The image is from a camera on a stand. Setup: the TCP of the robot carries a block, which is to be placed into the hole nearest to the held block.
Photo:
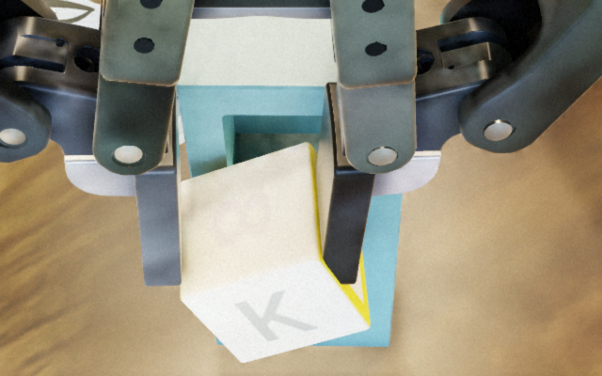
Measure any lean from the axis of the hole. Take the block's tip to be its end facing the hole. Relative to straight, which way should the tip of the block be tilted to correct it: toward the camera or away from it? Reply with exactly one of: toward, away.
toward

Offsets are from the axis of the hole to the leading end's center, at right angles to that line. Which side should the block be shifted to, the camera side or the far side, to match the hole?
The camera side, 8.9 mm.

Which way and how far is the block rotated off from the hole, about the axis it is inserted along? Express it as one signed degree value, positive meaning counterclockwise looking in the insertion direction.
+21.8°

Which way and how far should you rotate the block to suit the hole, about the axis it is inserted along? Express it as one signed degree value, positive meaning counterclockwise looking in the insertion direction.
-21.8°

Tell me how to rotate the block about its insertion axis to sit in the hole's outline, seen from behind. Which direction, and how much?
Clockwise, 21.8 degrees

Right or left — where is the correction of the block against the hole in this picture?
Right

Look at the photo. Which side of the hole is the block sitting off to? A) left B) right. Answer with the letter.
A

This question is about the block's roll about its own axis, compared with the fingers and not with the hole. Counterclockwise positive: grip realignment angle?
-26.0°

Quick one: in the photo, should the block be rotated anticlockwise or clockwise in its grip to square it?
It should be rotated clockwise in its grip.

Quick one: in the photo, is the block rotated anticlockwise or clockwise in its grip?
It's rotated anticlockwise in its grip.

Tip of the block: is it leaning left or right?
Left.

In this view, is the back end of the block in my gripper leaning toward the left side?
No
